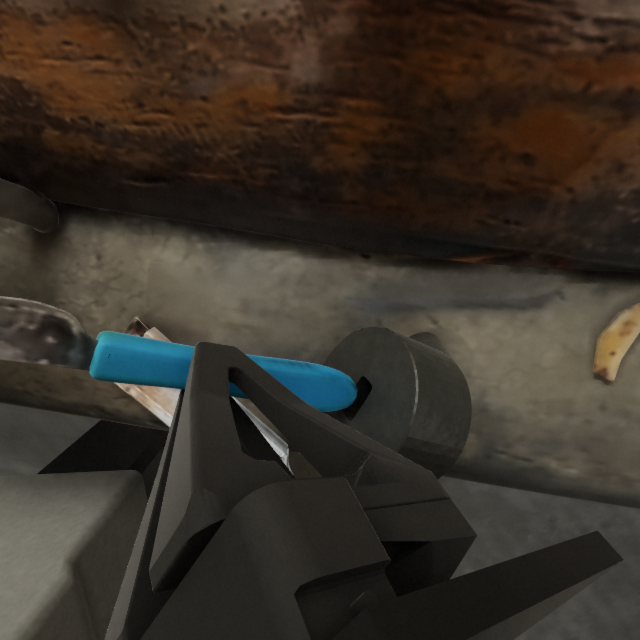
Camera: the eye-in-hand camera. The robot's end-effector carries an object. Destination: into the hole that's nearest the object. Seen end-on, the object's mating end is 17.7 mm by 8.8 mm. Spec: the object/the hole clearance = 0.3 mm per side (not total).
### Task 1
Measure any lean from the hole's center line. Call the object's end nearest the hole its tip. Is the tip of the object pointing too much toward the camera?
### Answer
No
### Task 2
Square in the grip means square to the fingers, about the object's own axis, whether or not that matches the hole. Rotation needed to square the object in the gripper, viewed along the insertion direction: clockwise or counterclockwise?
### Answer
Clockwise
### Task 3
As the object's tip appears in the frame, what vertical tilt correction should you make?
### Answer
Tip tilted down
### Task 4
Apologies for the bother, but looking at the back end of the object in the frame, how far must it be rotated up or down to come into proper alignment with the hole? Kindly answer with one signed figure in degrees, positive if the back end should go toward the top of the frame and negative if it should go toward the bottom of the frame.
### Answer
+6°
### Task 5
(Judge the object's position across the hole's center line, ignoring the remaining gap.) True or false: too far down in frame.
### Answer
False
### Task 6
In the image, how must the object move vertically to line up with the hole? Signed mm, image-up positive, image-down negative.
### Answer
-1.4 mm
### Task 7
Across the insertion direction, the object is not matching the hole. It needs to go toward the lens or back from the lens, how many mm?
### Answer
Toward the lens, 1.7 mm.
